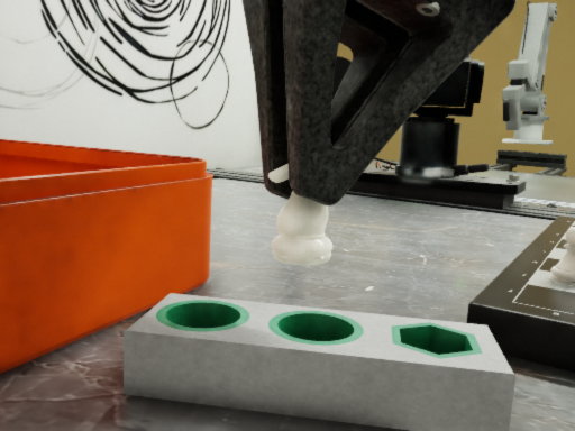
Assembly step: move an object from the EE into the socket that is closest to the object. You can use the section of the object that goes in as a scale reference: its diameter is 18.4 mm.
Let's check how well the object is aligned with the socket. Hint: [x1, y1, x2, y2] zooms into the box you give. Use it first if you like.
[200, 140, 410, 350]
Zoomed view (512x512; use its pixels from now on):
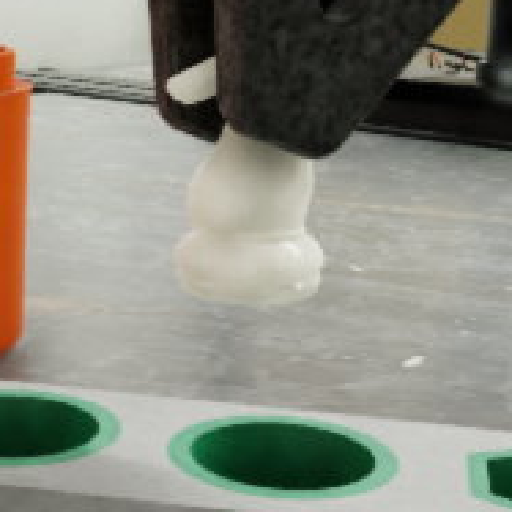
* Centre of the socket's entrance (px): x=282, y=454
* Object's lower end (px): x=248, y=288
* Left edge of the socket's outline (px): x=189, y=447
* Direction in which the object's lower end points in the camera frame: [-0.03, 0.99, 0.16]
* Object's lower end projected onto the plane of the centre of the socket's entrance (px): x=237, y=453
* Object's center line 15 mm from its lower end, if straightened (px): x=255, y=169

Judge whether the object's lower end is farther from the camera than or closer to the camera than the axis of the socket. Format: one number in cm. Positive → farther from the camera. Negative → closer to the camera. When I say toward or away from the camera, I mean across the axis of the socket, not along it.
-0.09

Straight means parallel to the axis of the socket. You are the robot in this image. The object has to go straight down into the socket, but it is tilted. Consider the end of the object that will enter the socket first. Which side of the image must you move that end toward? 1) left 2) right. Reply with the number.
1

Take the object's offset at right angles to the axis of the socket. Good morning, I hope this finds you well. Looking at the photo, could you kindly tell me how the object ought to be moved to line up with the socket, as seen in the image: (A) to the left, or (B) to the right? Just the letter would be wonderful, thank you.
B

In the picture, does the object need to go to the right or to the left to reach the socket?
It needs to go to the right.
